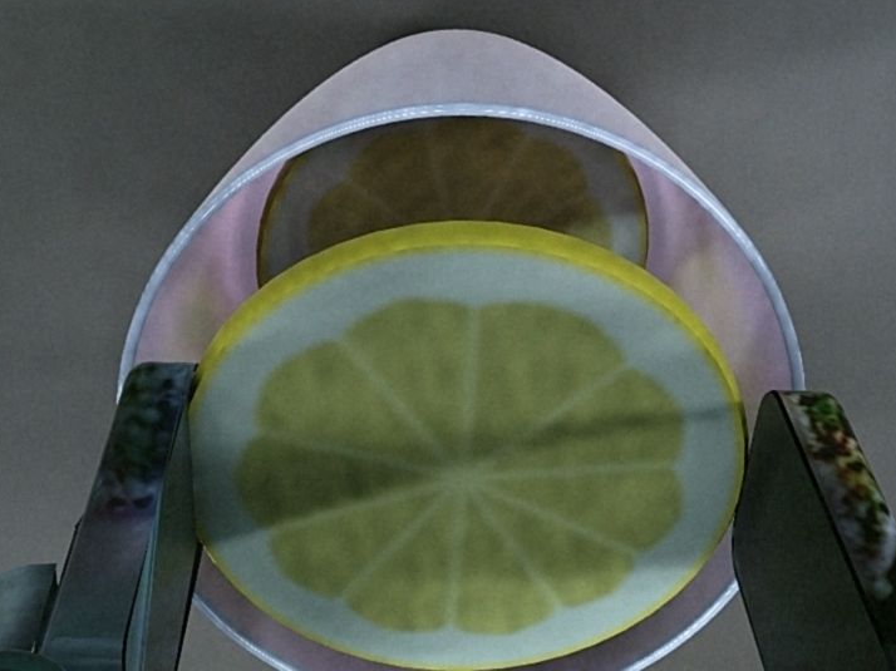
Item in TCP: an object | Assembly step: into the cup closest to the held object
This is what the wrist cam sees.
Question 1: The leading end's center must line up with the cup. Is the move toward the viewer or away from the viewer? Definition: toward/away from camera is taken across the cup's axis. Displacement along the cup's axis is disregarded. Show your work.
Leading end at [462, 455], cup at [461, 436]
Gap along the axis ≈ 6.4 mm
Pushed straight in, it lands at [461, 424]
Its miss has a component of 11.5 px toward the viewer
Scale that way ≈ 8.22 px/mm
Offset = 11.5 / 8.22 = 1.4 mm
So: Away

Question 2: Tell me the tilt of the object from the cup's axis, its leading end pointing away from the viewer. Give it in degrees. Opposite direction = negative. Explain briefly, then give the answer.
If it were straight, the object would be seen about 30° from end-on
It's seen about 42° from end-on
Its back end leans 42 - 30 = 12° away from the viewer, so its leading end points toward the viewer
So: -12
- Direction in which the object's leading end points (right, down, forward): [-0.01, -0.50, 0.87]
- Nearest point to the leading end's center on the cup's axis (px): [462, 467]
